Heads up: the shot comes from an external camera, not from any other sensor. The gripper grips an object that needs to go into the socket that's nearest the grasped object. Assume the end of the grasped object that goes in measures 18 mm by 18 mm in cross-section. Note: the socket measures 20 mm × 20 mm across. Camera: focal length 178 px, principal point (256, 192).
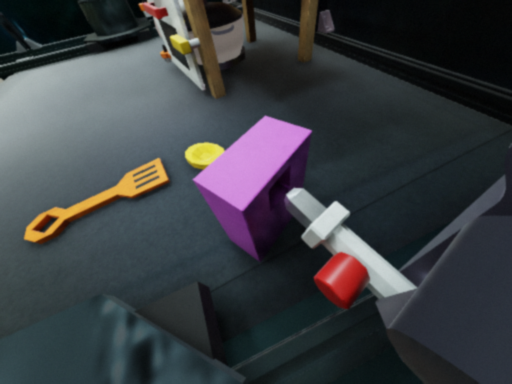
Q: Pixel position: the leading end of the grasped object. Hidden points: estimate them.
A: (288, 193)

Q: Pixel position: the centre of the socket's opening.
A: (280, 189)

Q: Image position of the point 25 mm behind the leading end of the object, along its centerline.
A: (329, 230)

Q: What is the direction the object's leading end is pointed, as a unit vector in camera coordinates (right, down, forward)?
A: [-0.65, -0.66, 0.37]

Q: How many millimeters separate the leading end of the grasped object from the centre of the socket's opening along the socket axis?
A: 6.2 mm

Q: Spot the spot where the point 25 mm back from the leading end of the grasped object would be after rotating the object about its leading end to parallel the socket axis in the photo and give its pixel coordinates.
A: (338, 219)

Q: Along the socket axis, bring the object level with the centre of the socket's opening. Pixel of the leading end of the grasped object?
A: (278, 188)

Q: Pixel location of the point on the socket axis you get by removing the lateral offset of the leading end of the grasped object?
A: (290, 194)

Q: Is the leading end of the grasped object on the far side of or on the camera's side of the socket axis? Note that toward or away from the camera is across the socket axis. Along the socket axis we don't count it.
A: camera's side

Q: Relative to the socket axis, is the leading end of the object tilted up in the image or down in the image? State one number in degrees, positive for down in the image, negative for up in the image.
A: -15

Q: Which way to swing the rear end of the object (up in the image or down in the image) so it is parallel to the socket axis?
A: up
